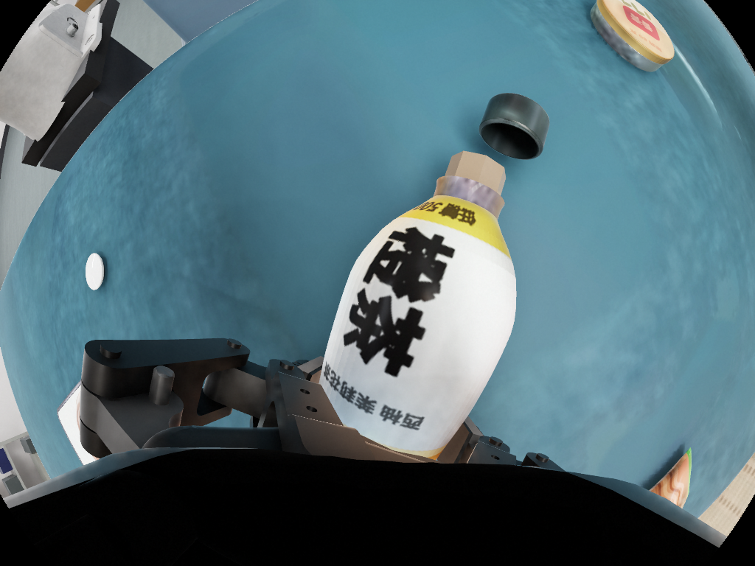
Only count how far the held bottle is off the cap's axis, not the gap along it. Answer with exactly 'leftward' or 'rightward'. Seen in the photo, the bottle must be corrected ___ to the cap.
rightward

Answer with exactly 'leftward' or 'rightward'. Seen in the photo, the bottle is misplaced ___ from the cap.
leftward

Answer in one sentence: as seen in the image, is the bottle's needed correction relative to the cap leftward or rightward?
Its needed correction is rightward.

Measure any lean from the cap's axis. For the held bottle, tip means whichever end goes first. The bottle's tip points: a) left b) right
a

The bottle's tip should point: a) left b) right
b
